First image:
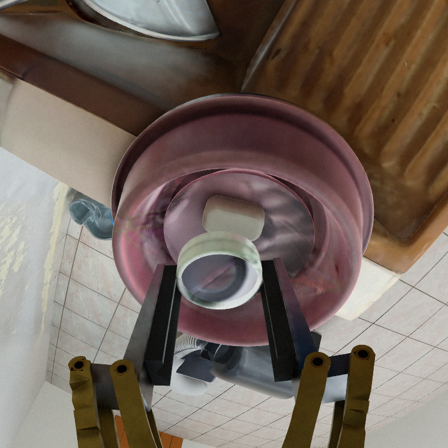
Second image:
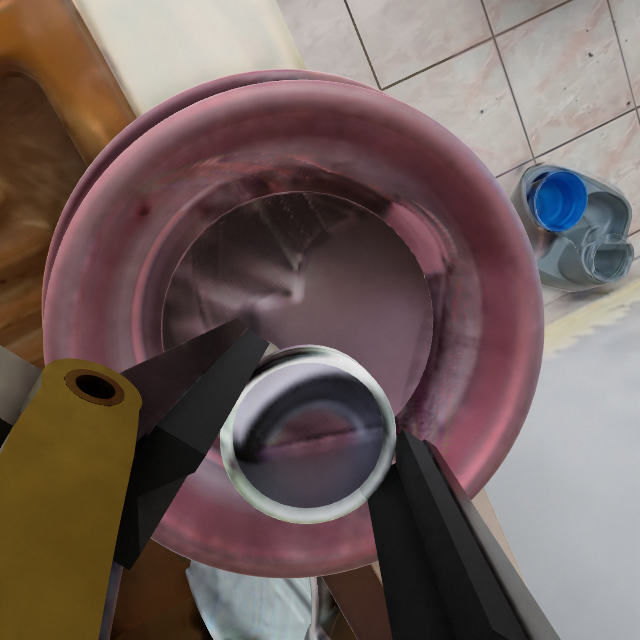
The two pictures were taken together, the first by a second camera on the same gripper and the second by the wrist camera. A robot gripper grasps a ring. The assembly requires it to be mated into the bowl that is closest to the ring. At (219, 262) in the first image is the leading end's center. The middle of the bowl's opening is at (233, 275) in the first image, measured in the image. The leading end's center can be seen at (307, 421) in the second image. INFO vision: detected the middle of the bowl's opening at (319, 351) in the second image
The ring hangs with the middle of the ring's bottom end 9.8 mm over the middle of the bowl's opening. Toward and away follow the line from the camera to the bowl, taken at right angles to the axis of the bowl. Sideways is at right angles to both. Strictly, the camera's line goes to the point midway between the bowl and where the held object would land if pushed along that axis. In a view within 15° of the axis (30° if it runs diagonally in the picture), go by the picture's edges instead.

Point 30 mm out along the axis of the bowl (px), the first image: (228, 310)
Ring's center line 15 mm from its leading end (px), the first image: (219, 281)
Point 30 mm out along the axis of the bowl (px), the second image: (336, 380)
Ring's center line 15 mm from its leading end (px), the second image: (309, 438)
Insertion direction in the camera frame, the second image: [-0.15, -0.18, 0.97]
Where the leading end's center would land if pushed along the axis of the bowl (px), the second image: (303, 409)
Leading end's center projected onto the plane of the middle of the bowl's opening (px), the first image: (221, 252)
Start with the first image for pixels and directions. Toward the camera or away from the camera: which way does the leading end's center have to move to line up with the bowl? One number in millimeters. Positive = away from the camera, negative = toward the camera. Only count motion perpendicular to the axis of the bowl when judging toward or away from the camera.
17.8
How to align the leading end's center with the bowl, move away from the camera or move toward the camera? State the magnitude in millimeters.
Away, 17.8 mm
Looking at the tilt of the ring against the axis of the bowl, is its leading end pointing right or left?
Left
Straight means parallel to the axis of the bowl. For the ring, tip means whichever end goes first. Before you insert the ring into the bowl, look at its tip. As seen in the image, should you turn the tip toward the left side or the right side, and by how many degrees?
The right side, 8 degrees
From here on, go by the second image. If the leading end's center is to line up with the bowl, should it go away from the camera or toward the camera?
Toward
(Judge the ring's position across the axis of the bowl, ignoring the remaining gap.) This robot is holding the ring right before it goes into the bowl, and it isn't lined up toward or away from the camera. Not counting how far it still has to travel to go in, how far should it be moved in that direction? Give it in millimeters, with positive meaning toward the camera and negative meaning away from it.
+16.5 mm
